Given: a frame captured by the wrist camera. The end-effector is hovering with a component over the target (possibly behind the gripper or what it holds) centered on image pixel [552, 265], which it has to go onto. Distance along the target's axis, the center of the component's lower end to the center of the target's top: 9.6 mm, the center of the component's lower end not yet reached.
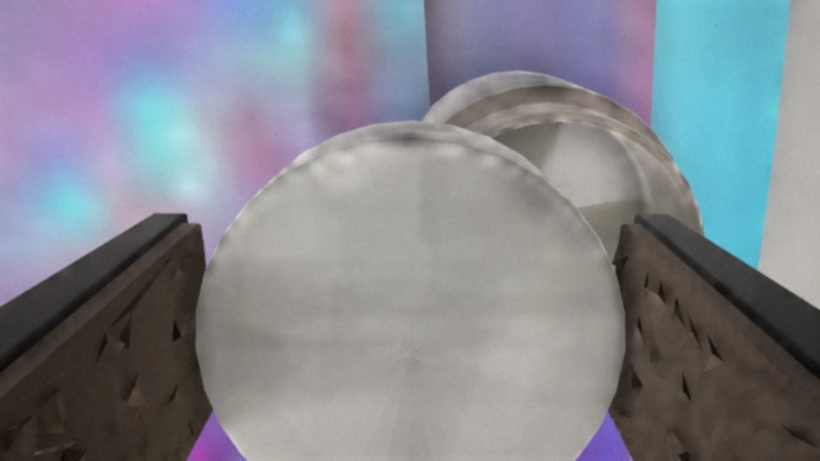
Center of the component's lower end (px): (410, 301)
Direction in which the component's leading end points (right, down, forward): [0.01, -0.29, 0.96]
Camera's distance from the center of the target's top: 9.8 cm
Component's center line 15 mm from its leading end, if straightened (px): (407, 355)
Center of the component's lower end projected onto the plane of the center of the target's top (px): (412, 275)

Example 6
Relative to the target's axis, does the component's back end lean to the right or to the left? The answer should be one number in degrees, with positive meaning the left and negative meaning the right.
-1

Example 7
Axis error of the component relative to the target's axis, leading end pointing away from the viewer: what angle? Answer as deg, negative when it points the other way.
1

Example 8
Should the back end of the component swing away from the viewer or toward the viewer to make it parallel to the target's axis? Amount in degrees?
Away, 1°
